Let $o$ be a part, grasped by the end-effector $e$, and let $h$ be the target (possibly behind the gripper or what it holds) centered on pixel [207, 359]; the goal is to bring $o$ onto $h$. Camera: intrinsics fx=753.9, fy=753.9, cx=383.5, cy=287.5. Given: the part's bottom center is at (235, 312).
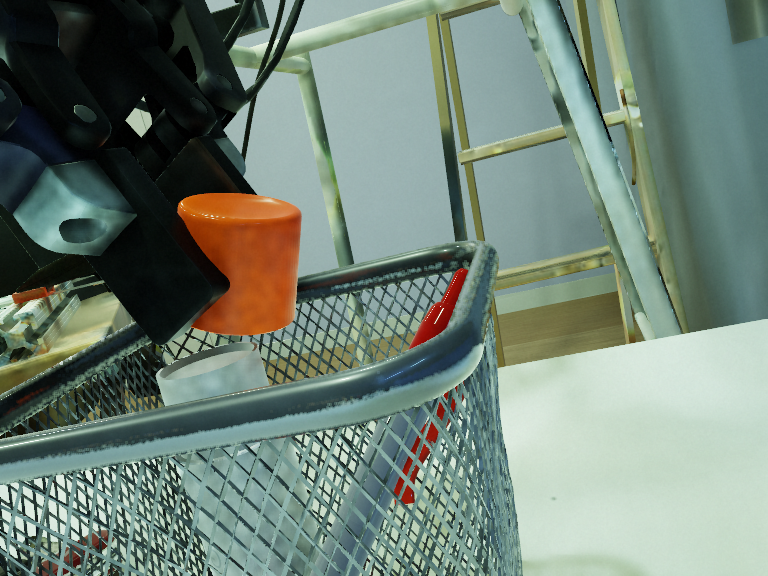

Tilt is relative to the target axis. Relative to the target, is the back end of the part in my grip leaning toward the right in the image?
Yes

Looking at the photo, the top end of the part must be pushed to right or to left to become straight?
left

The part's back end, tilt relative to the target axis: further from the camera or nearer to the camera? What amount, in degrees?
13 degrees nearer

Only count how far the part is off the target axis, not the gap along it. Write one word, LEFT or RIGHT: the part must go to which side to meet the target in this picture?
LEFT

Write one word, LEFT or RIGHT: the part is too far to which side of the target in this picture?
RIGHT
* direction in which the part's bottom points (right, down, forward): [-0.11, 0.94, 0.32]
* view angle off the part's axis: 69 degrees
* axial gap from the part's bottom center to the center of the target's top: 8.4 mm
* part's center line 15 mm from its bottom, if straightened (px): (216, 250)
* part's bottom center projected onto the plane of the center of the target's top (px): (245, 347)
